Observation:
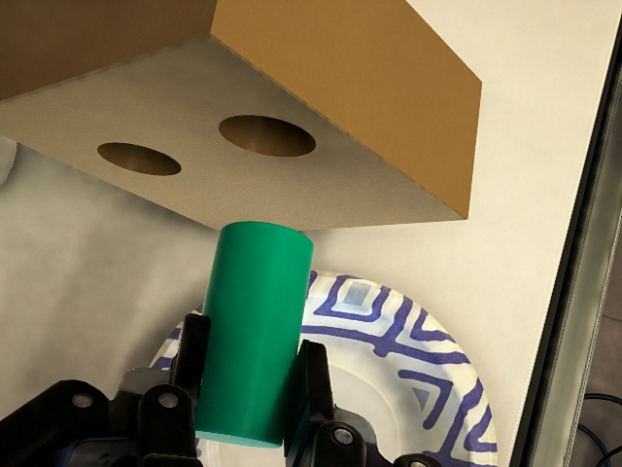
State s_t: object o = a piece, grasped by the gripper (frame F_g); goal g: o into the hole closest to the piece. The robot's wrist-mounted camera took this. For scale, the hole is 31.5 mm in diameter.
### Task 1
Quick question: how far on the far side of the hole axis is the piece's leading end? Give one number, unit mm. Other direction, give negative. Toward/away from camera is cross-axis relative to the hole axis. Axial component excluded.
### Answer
+3.2
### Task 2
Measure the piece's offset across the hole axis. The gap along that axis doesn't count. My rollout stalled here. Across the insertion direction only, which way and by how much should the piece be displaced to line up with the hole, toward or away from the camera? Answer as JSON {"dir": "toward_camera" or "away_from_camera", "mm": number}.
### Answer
{"dir": "toward_camera", "mm": 3.2}
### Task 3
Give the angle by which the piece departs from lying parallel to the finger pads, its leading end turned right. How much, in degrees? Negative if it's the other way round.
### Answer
-2
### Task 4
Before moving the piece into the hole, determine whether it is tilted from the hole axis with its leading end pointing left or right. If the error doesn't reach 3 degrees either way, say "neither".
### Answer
neither
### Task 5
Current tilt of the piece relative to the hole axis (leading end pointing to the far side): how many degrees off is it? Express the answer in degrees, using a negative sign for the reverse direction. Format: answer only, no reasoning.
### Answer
+6
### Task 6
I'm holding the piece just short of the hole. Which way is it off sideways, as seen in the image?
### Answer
Right.
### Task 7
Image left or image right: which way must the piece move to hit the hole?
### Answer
Image left
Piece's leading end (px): [267, 239]
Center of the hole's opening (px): [267, 137]
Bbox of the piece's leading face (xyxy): [219, 220, 314, 256]
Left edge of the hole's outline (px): [218, 127]
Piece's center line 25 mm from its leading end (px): [253, 316]
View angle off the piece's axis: 70 degrees
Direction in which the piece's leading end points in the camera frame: [0.14, -0.92, 0.36]
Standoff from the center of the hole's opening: 32.4 mm
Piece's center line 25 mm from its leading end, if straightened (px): [252, 317]
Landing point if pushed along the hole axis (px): [284, 144]
